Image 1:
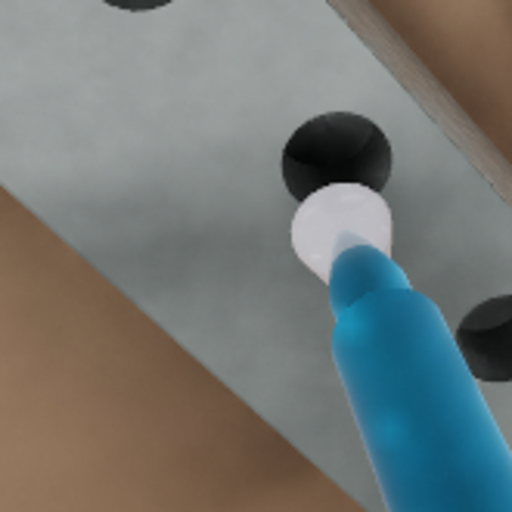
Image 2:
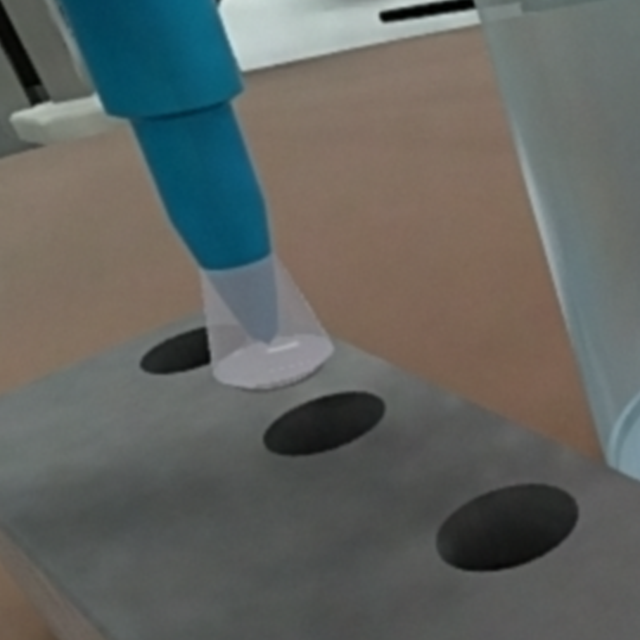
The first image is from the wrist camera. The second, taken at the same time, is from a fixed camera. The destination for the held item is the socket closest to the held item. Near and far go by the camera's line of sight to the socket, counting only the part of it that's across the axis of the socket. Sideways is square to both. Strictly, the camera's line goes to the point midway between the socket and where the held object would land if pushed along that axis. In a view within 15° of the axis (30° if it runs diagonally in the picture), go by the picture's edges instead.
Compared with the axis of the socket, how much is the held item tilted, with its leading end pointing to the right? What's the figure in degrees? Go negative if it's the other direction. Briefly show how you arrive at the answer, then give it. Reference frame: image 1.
Leading end at (339,224)
50 mm back along its center line: (414,400)
If it were straight, that would be at (396,416)
The difference has a component of 22.5 px to the right
At about 8.34 px/mm, that's 22.5 / 8.34 = 2.7 mm
Its tail end leans asin(2.7 / 50) = 3° that way, so its leading end points to the left
Answer: -3
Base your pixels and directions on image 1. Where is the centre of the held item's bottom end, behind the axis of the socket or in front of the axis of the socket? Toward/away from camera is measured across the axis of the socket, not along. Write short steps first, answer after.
Image 1: leading end at (339,224), socket at (337,163)
Image 2: leading end at (279,372), socket at (325,422)
Let g be the gap along the axis, d the offset away from image 1's camera, and s the offset to the right in image 1
s ≈ -2.3 mm
In image 1 it looks 8.6 mm out along the axis: 0.45 g + 0.89 d + 0.01 s = 8.6
In image 2 it looks 8.0 mm out along the axis: 0.9 g - 0.43 d - 0.04 s = 8.0
Solving: g = 10.8 mm, d = 4.2 mm
Answer: behind
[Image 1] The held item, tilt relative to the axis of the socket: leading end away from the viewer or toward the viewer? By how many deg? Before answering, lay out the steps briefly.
If it were straight, the held item would be seen about 29° from end-on
It's seen about 27° from end-on
Its tail end leans 29 - 27 = 2° toward the viewer, so its leading end points away from the viewer
Answer: 2° away
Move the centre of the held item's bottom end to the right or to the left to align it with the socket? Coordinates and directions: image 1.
right
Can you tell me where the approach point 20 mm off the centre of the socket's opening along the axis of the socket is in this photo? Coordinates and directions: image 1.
(356,224)
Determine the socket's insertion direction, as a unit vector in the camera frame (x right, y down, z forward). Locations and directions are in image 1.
[-0.17, -0.49, 0.85]
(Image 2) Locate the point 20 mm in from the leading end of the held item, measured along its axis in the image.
(224,226)
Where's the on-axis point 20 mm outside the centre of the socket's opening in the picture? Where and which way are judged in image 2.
(268,293)
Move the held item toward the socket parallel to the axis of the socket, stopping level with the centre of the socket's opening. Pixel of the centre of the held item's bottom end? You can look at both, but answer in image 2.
(310,441)
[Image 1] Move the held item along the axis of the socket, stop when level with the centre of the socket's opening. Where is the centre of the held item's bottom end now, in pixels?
(329,191)
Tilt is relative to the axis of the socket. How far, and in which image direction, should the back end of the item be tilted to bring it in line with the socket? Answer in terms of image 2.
3° to the left
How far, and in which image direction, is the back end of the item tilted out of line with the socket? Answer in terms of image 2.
3° to the right
